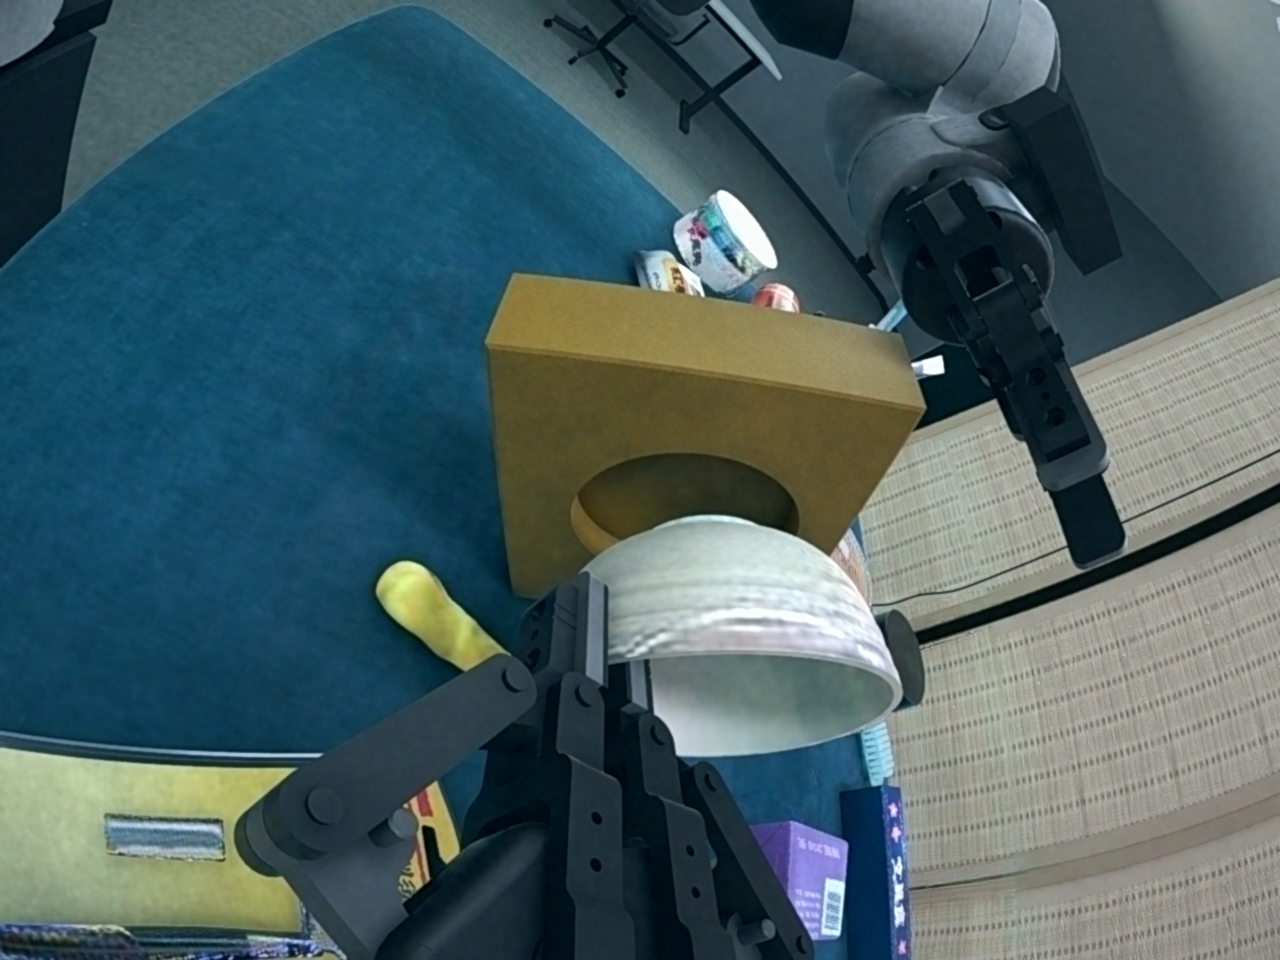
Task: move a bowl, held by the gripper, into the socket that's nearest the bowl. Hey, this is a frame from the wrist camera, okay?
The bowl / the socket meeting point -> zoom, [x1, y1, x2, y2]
[460, 350, 1000, 890]
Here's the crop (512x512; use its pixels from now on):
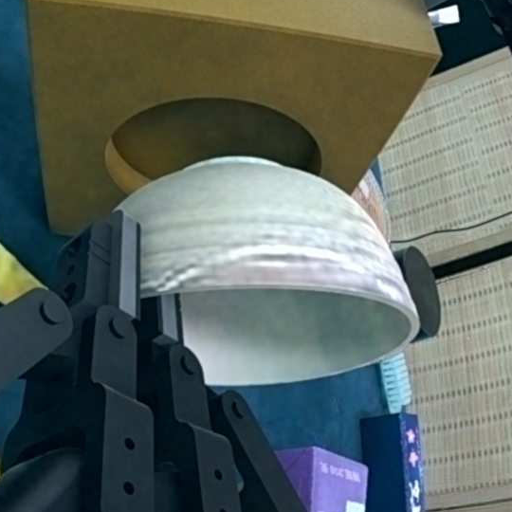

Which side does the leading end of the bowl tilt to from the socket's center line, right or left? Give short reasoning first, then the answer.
Leading end at [233, 194]
50 mm back along its center line: [236, 321]
If it were straight, that would be at [230, 320]
The difference has a component of 5.7 px right
At about 2.99 px/mm, that's 5.7 / 2.99 = 1.9 mm
Its rear end leans asin(1.9 / 50) = 2° that way, so its leading end points left
So: Left

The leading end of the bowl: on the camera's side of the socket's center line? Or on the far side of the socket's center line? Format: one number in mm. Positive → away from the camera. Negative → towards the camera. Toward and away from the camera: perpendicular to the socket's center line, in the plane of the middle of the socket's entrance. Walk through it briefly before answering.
Leading end at [233, 194], socket at [213, 168]
Gap along the axis ≈ 12.2 mm
Pushed straight in, it lands at [234, 167]
Its miss has a component of 1.8 px towards the camera
Scale that way ≈ 1.44 px/mm
Offset = 1.8 / 1.44 = 1.2 mm
So: -1.2

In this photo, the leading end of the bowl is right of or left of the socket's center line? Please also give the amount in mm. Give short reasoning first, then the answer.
Leading end at [233, 194], socket at [213, 168]
Gap along the axis ≈ 12.2 mm
Pushed straight in, it lands at [234, 167]
Its miss has a component of 21.1 px right
Scale that way ≈ 2.57 px/mm
Offset = 21.1 / 2.57 = 8.2 mm
So: Right, 8.2 mm

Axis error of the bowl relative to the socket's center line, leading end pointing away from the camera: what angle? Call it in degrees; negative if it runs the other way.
-1

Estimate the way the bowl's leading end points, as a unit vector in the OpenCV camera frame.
[0.04, -0.79, 0.61]

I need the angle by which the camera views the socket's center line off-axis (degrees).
56°
